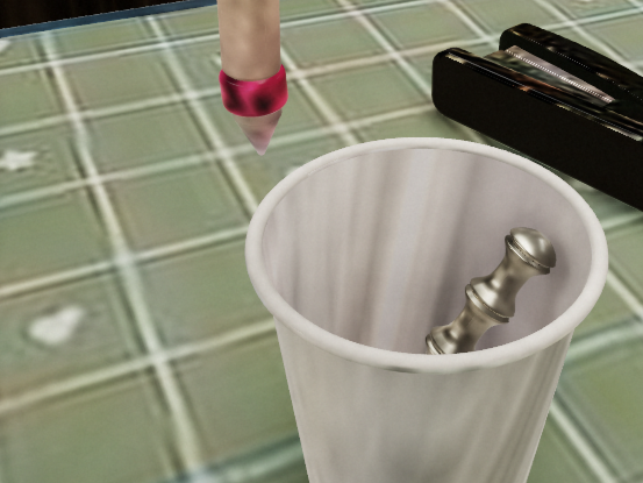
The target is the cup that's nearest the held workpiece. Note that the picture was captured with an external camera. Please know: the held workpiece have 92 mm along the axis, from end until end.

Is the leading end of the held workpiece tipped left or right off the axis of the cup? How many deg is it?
1 deg left
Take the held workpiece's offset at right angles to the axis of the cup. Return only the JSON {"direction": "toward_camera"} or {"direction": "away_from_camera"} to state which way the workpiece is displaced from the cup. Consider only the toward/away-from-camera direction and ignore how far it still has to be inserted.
{"direction": "away_from_camera"}
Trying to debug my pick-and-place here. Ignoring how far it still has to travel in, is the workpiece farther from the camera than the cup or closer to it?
Farther
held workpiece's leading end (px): (261, 154)
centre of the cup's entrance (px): (428, 231)
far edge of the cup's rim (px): (416, 141)
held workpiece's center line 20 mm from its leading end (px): (255, 62)
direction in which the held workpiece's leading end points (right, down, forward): [-0.06, 0.83, 0.56]
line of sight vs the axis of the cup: 52 deg
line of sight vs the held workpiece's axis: 57 deg
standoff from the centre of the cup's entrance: 1.7 cm
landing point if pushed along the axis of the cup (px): (266, 225)
